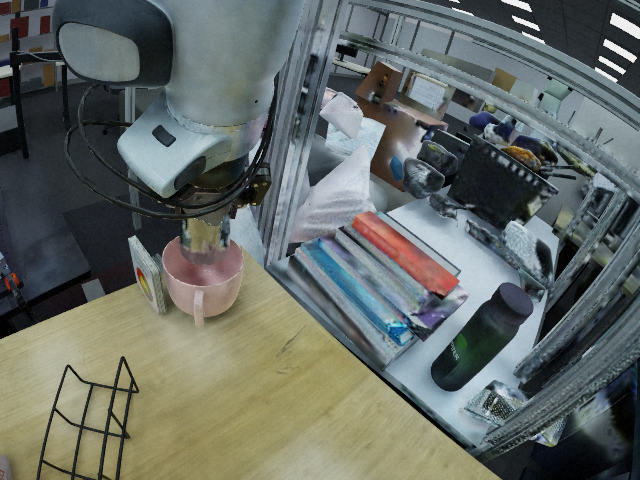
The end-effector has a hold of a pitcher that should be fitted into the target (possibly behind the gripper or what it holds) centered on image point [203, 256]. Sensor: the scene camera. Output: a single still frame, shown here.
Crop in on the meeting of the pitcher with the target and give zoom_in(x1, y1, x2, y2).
zoom_in(110, 170, 250, 310)
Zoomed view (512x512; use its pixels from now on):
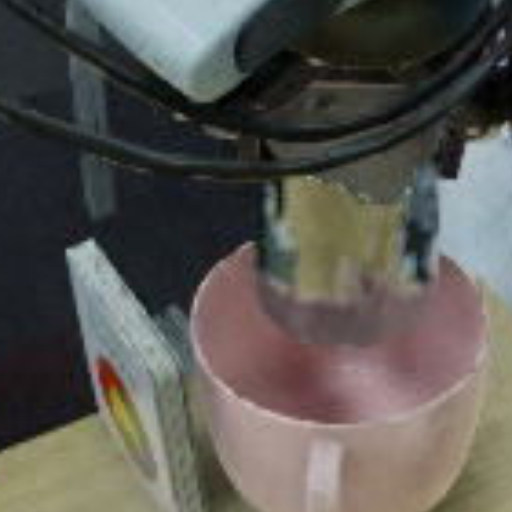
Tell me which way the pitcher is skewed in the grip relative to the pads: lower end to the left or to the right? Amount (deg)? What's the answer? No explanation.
left, 0.2°
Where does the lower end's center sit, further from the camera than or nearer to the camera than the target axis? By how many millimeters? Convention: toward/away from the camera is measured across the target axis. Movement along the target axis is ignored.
Can't tell exactly from this view: somewhere between 3.0 mm further and 13.0 mm further. I'd look again from closer, or from another side.
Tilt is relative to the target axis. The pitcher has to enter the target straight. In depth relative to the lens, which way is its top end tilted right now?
Toward the lens
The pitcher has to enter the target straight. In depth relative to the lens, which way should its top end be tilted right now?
Away from the lens
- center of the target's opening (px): (340, 314)
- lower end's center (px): (344, 275)
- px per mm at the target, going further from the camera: 1.6
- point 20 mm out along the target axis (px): (340, 277)
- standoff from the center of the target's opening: 13.1 mm
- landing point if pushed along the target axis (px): (344, 299)
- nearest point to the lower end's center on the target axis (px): (340, 290)
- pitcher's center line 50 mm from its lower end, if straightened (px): (346, 176)
